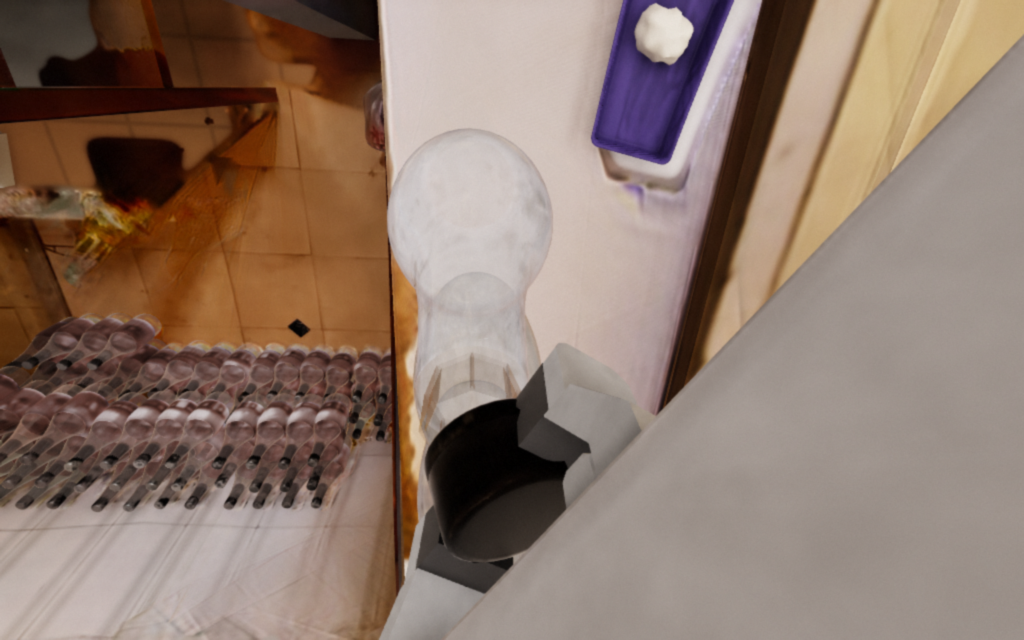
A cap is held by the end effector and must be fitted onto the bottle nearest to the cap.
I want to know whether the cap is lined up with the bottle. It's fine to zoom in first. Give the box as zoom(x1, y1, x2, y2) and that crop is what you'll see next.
zoom(330, 320, 610, 600)
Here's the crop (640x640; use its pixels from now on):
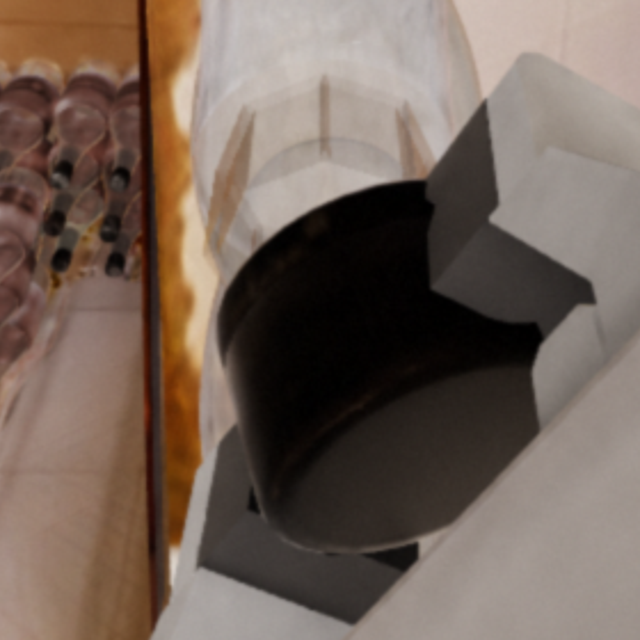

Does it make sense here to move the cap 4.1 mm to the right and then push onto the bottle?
No. That move goes the wrong way. Swing the cap's tail end 16° to the left and 12° nearer to the camera, pivoting on its leading end. Move the cap 4.1 mm to the left. Then push it straight on.
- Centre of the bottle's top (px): x=328, y=249
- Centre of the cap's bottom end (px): x=372, y=290
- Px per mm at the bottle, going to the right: 10.0
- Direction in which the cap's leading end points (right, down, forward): [-0.35, -0.59, 0.73]
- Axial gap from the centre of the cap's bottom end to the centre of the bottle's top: 6.5 mm
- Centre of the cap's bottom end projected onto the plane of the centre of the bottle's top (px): x=369, y=244
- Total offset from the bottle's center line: 4.2 mm
